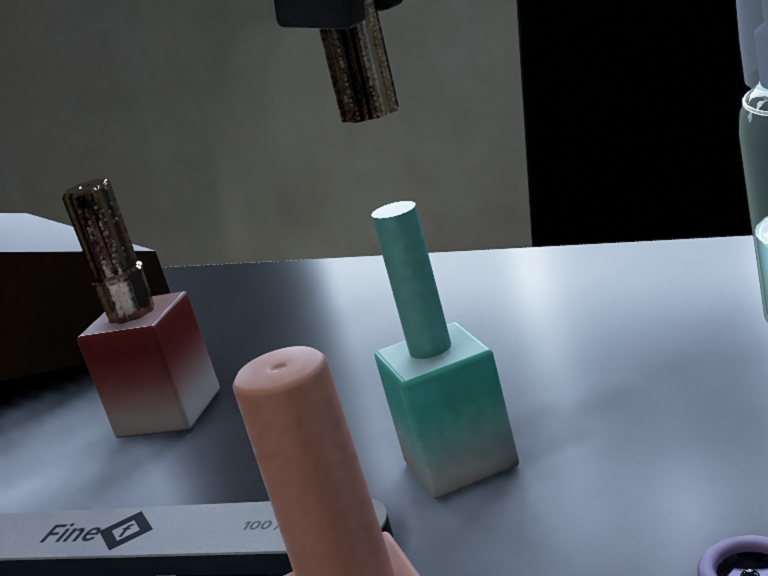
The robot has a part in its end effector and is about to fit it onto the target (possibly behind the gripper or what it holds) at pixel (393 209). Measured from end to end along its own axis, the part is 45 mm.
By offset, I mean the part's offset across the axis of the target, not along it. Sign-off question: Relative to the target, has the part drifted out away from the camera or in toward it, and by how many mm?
Out away from the camera, 4 mm
